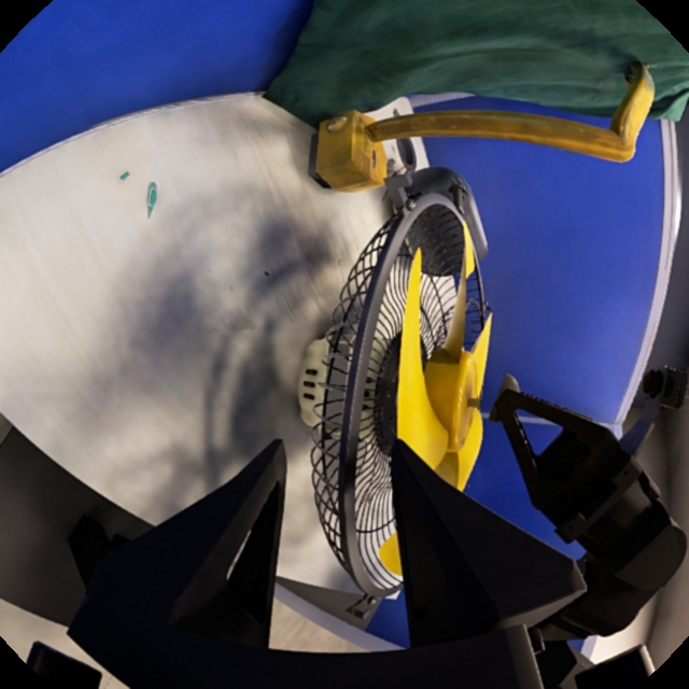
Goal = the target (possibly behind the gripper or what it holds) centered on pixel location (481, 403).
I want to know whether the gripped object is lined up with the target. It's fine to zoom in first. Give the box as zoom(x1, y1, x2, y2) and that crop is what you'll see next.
zoom(450, 350, 560, 460)
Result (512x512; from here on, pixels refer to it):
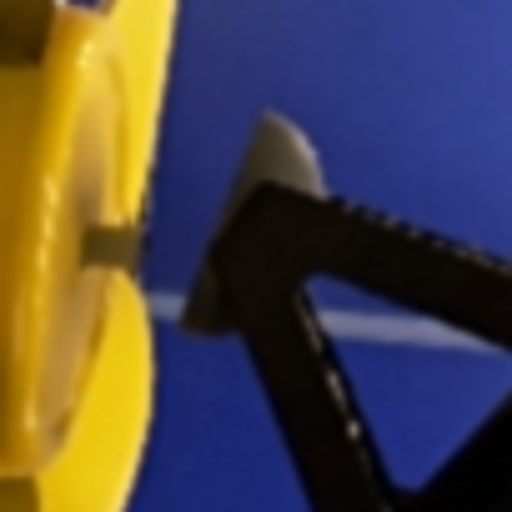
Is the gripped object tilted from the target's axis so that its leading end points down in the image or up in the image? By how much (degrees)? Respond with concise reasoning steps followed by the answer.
Leading end at (222, 221)
10 mm back along its center line: (279, 244)
If it were straight, that would be at (283, 227)
The difference has a component of 17.1 px down in the image
At about 6.45 px/mm, that's 17.1 / 6.45 = 2.7 mm
Its rear end leans asin(2.7 / 10) = 16° that way, so its leading end points up in the image
Final answer: 16 degrees up
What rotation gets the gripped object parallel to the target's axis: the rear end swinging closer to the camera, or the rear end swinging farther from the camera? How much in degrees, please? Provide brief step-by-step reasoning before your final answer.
If it were straight, the gripped object would be seen about 85° from end-on
It's seen about 88° from end-on
Its rear end leans 88 - 85 = 3° farther from the camera, so its leading end points closer to the camera
Final answer: 3 degrees closer
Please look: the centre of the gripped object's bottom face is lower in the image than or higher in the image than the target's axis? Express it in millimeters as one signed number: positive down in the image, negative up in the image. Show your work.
Leading end at (222, 221), target at (145, 251)
Gap along the axis ≈ 11.8 mm
Pushed straight on, it lands at (151, 213)
Its miss has a component of 37.8 px up in the image
Scale that way ≈ 6.31 px/mm
Offset = 37.8 / 6.31 = 6.0 mm
Final answer: -6.0
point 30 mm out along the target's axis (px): (328, 271)
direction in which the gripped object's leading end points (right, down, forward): [-0.78, -0.32, 0.53]
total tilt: 16 degrees
